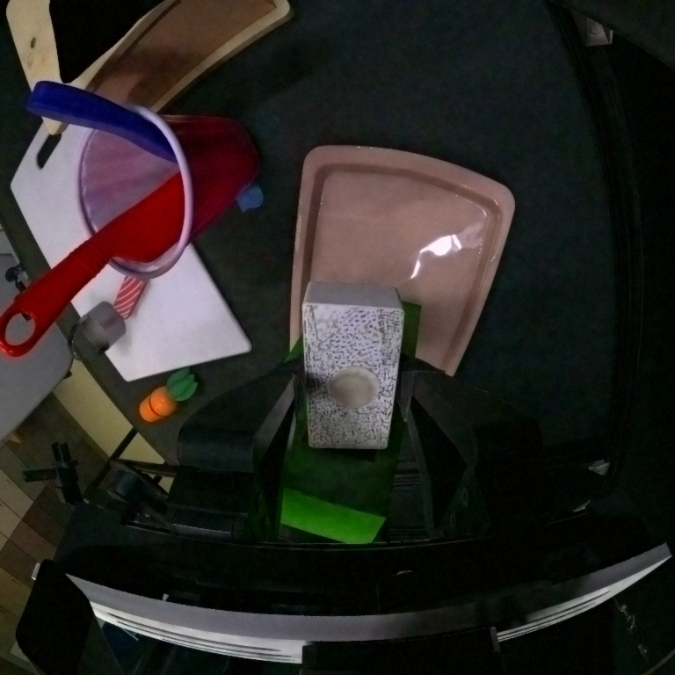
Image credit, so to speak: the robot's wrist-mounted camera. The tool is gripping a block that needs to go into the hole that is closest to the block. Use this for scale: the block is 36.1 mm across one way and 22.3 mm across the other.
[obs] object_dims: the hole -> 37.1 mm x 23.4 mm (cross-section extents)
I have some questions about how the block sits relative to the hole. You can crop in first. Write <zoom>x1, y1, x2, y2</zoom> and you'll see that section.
<zoom>180, 190, 490, 500</zoom>
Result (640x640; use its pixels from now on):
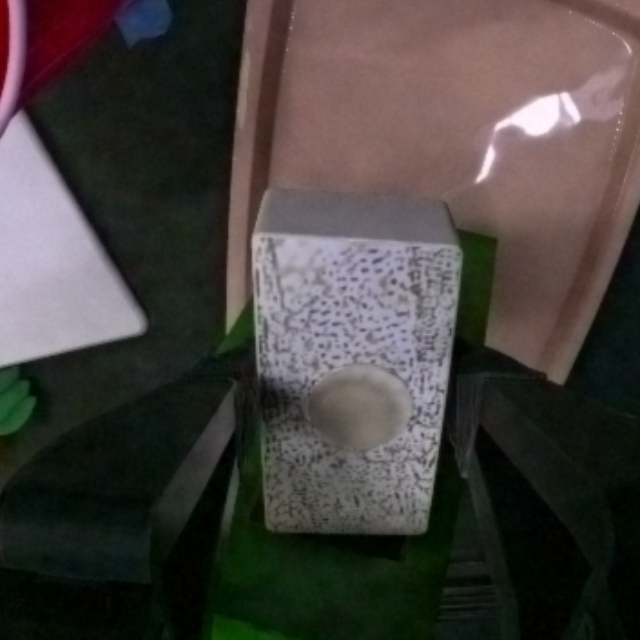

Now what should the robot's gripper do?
Tilt the block's rear end 6° right and 7° closer to the camera, pivoting on its leading end. Turn it 13° clockwise, as seen from its rear end. Shift the block 1.8 mm left. Then push it straight in.

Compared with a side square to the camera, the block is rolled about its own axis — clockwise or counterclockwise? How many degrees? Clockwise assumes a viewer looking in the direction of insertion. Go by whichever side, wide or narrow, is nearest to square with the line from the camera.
Counterclockwise, 1°
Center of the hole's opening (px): (337, 505)
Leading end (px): (346, 501)
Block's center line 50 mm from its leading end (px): (353, 319)
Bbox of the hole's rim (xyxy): [247, 450, 421, 565]
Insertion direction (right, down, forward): [-0.10, 0.79, 0.61]
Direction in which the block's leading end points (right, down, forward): [-0.01, 0.86, 0.50]
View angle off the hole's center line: 37°
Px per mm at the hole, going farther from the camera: 3.3
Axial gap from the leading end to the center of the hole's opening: 2.9 mm
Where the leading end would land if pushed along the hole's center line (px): (345, 508)
